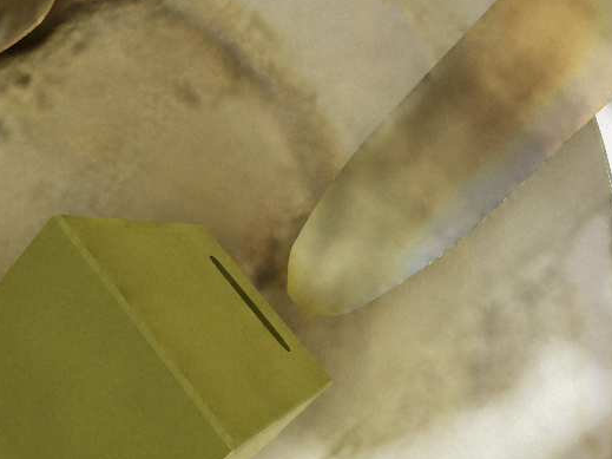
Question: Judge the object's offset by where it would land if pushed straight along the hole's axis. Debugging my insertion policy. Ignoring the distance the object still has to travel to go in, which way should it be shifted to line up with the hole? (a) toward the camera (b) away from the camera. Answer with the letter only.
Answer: b

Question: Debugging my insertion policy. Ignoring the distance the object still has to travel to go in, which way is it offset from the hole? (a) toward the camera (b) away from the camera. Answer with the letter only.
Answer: a

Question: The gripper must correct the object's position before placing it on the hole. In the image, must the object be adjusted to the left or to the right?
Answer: To the left

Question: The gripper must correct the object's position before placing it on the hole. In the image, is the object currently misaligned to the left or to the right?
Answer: To the right

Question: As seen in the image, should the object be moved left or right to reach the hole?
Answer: Left
